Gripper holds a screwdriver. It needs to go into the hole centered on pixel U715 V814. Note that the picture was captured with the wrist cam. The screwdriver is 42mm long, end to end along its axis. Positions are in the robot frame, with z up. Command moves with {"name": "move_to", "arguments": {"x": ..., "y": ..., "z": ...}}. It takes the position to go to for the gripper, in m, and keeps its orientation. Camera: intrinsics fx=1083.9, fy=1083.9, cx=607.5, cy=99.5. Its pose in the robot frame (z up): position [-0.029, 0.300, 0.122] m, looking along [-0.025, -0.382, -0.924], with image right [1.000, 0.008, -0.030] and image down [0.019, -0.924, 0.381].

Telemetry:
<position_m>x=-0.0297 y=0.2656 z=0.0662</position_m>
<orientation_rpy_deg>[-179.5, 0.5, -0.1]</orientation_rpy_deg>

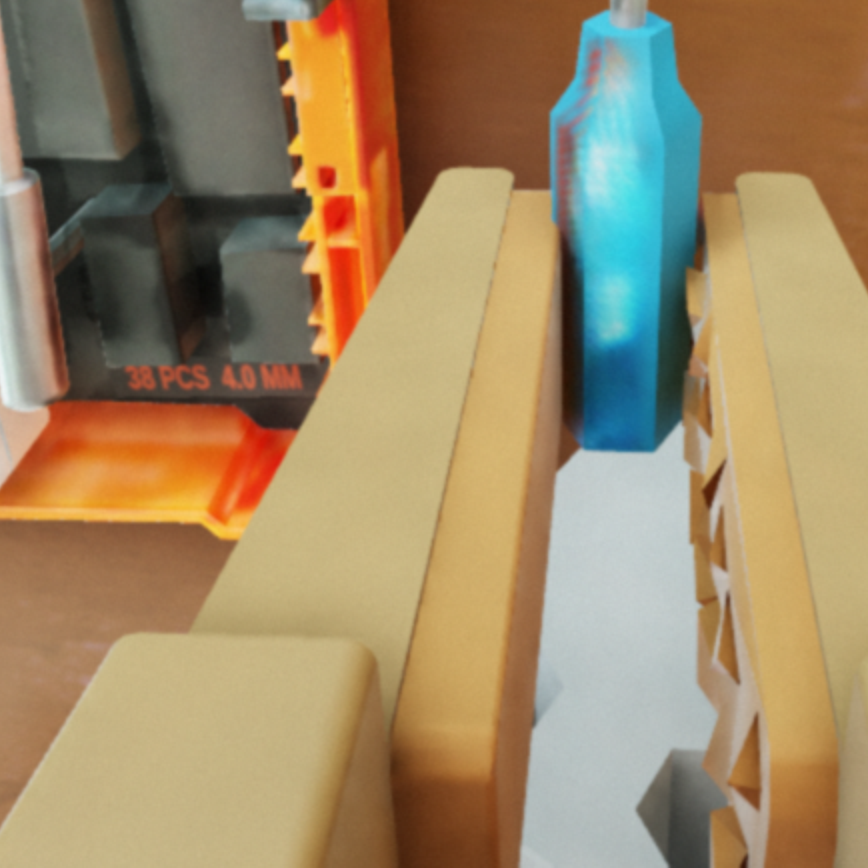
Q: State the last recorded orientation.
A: [-179.5, 0.5, -0.1]
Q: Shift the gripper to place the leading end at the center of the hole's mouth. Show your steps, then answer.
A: Now at x=-0.0297 y=0.2656 z=0.0662
Move by x=0.0077 y=-0.0398 z=-0.0041
x: -0.0297 + 0.0077 = -0.0220
y: 0.2656 - 0.0398 = 0.2258
z: 0.0662 - 0.0041 = 0.0621
Answer: {"name": "move_to", "arguments": {"x": -0.0220, "y": 0.2258, "z": 0.0621}}
